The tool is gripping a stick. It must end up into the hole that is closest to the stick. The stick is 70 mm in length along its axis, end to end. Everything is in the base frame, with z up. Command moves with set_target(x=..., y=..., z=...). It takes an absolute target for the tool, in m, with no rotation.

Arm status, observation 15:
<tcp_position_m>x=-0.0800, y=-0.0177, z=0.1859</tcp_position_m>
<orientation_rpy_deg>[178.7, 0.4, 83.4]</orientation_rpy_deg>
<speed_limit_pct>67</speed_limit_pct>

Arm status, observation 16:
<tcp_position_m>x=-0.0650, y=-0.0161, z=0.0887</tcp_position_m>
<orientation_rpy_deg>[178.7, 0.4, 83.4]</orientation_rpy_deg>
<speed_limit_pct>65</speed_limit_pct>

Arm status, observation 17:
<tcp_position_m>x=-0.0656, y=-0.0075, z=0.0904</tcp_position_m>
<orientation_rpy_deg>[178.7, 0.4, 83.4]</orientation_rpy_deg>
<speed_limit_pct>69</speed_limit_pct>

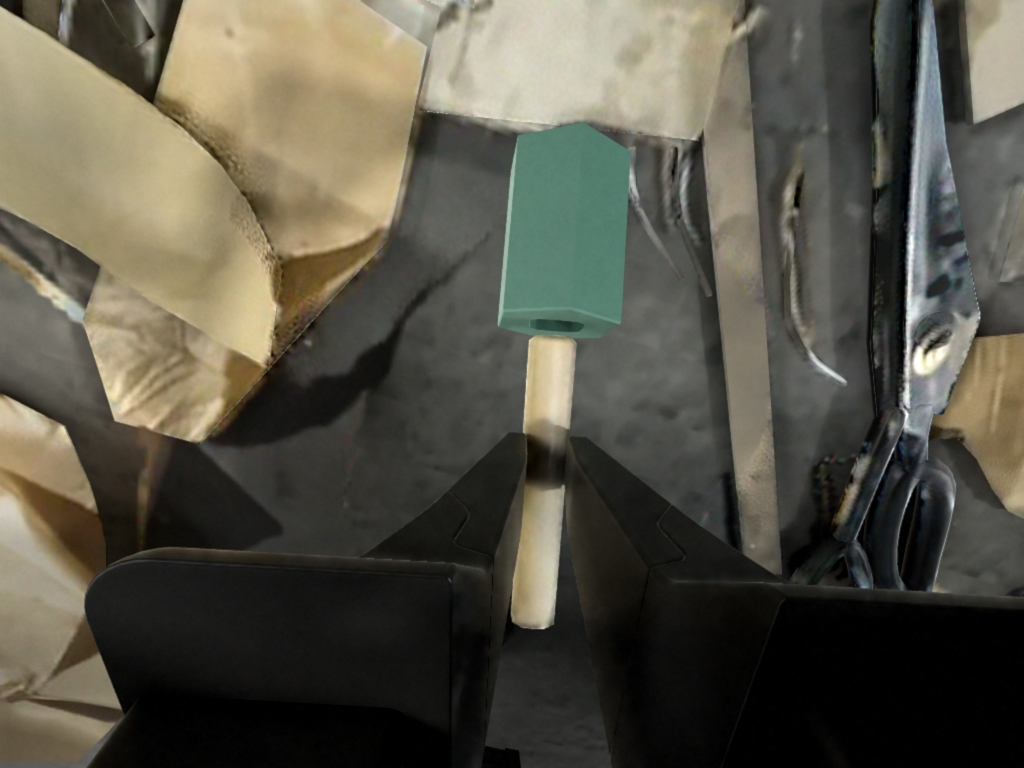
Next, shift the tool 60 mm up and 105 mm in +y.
set_target(x=-0.0656, y=0.0975, z=0.1504)

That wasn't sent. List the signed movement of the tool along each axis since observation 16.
x=-0.0006, y=0.0086, z=0.0017
